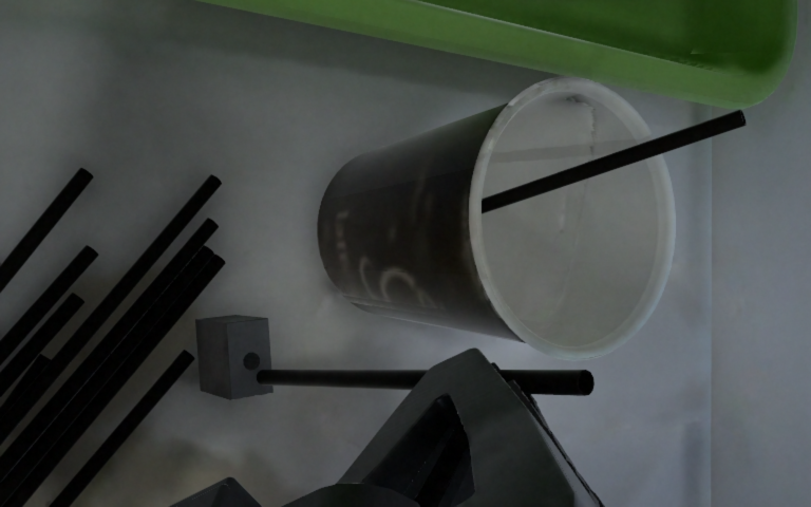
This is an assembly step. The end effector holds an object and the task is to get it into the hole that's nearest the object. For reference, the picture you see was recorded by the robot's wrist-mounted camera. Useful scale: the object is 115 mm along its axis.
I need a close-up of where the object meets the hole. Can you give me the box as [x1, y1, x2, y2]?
[210, 320, 320, 430]
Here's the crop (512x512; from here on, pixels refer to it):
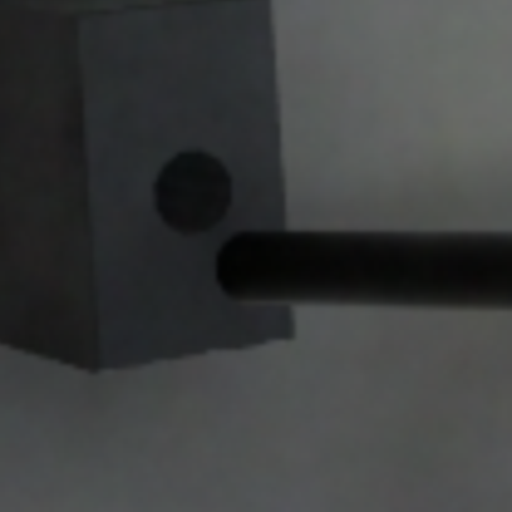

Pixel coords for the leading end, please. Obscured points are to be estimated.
(248, 267)

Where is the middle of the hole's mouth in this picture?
(193, 192)

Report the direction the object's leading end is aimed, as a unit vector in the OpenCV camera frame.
[-0.59, 0.11, 0.80]

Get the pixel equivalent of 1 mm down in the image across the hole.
17.5

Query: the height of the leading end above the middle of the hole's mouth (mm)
0 mm

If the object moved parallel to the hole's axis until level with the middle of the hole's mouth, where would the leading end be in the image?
(246, 266)

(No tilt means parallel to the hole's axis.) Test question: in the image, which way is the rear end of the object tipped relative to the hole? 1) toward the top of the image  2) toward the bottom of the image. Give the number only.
1

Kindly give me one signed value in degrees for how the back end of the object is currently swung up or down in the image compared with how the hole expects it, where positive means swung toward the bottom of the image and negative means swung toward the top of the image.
-6°

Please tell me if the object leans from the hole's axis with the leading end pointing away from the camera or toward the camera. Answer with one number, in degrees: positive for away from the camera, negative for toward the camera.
-1

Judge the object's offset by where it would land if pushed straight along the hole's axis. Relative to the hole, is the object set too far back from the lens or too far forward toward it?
Too far back from the lens, 4 mm.
